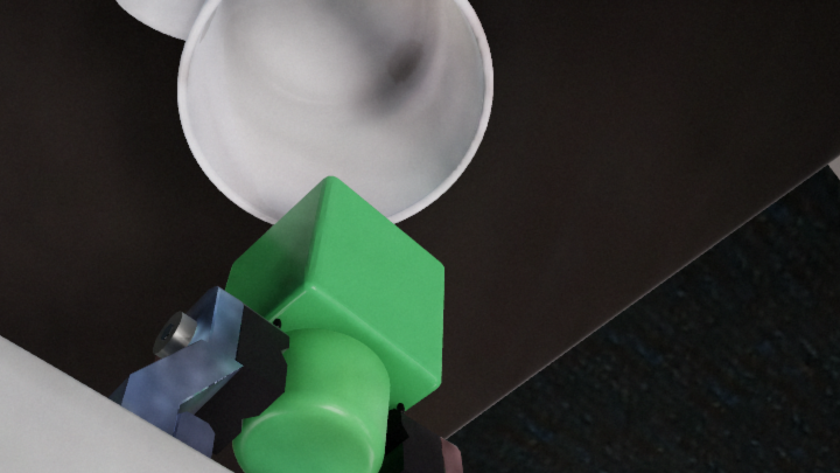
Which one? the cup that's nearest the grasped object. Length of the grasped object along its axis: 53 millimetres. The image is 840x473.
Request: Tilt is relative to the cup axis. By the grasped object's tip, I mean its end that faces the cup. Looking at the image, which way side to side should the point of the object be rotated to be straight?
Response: Left
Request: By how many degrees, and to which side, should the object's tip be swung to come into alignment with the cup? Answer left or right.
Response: 7.5 degrees, left
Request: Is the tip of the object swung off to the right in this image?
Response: Yes.
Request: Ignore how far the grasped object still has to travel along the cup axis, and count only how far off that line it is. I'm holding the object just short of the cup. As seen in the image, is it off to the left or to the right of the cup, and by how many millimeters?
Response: To the left, 1.6 mm
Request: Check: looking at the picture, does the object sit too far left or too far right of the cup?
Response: Too far left
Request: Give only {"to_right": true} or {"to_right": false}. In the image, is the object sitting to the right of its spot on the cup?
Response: {"to_right": false}
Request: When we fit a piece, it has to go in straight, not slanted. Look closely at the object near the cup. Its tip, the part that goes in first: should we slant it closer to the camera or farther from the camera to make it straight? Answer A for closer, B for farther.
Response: B
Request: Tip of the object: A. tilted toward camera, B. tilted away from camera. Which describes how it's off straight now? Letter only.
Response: A
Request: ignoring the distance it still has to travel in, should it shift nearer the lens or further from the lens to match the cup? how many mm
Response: nearer the lens, 27.6 mm
